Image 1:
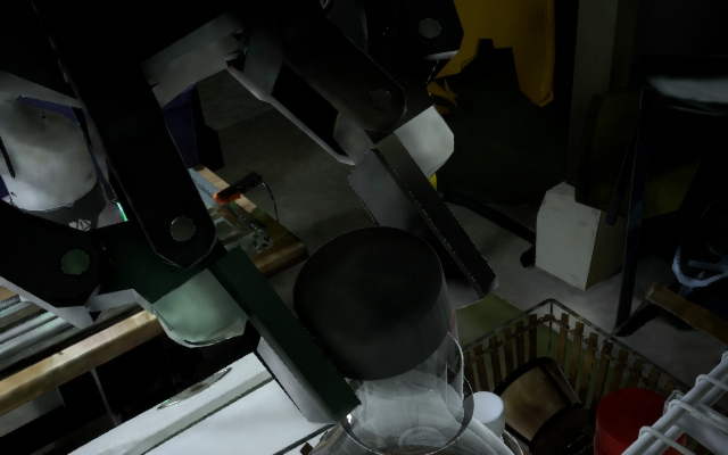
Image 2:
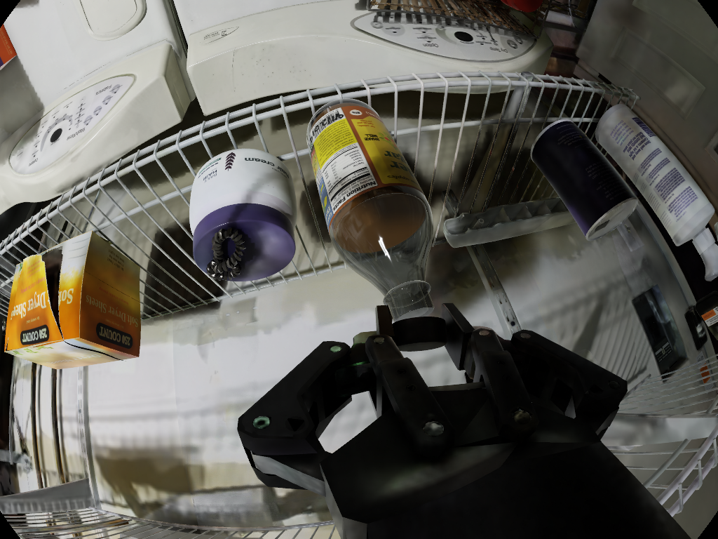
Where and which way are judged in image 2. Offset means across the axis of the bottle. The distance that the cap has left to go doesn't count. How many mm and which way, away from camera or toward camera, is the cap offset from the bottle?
5.8 mm toward the camera.
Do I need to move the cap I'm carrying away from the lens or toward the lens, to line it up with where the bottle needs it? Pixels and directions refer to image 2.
I need to move it away from the lens.
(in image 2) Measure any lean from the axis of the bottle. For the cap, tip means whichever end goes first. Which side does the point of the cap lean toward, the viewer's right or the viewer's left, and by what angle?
The viewer's right, 13°
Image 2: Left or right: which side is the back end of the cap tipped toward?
Left
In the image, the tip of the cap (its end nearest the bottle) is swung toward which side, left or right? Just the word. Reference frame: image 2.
right
